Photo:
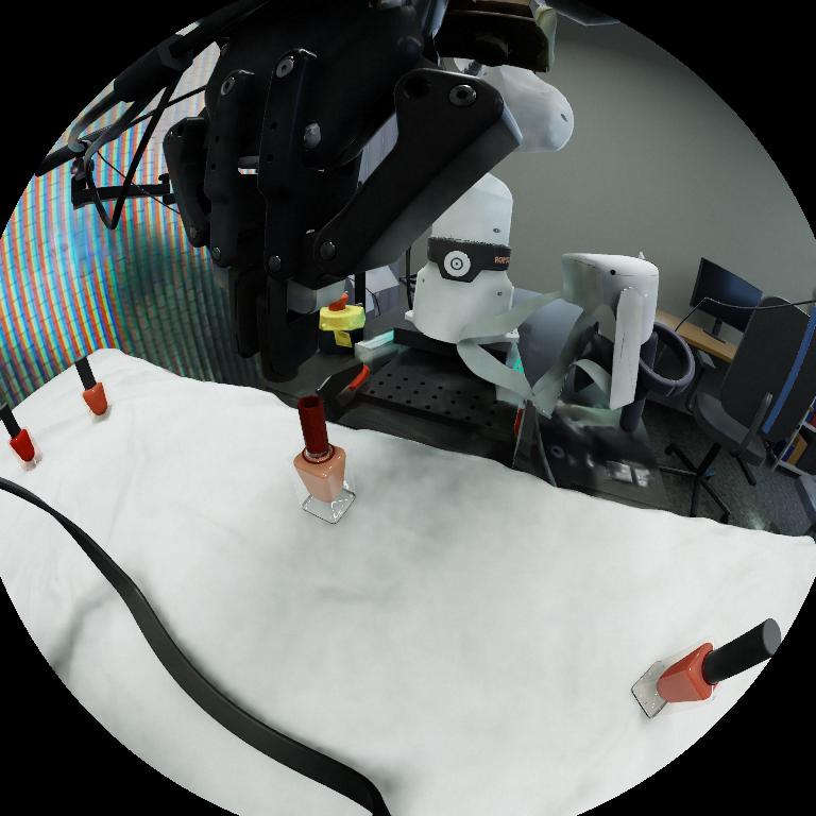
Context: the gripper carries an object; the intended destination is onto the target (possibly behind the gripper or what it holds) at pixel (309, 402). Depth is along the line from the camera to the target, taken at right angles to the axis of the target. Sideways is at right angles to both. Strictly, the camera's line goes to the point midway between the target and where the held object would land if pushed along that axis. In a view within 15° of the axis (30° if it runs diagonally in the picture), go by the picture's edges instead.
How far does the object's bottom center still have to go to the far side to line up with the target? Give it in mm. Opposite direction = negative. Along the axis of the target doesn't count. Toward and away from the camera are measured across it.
0.6

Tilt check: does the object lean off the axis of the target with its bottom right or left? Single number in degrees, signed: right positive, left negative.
-6

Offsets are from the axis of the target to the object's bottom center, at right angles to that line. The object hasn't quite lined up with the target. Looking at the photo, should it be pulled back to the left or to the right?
It should be pulled back to the right.

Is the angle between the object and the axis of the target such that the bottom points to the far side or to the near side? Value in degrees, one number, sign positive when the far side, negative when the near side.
10

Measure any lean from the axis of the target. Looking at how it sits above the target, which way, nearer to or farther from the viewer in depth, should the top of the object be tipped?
Away from the viewer

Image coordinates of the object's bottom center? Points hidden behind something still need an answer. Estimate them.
(280, 371)

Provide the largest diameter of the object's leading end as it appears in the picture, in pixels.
37 px

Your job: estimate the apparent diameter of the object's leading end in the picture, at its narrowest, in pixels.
23 px

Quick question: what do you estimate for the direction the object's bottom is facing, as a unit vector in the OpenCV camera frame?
[-0.20, 0.72, 0.66]

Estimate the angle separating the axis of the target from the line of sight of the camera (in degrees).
57°

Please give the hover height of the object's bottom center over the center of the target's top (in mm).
19.4 mm

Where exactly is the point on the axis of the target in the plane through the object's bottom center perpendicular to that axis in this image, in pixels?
(304, 366)

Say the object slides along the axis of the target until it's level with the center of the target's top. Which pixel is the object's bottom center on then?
(287, 407)
